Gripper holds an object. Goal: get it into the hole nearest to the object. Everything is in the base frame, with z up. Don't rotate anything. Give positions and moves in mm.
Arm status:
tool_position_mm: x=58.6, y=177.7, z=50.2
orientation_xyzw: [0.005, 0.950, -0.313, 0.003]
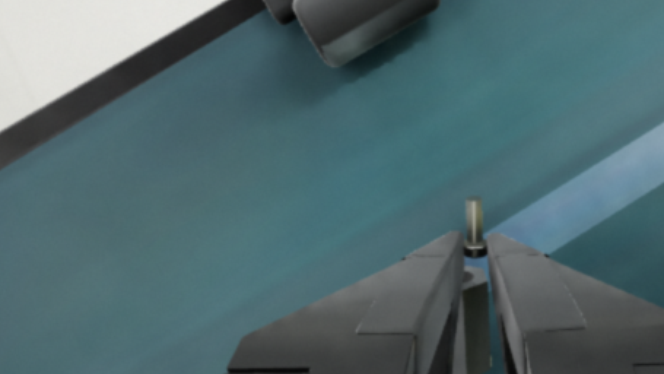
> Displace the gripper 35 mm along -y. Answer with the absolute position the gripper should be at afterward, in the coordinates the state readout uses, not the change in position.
x=58.6, y=142.7, z=50.2
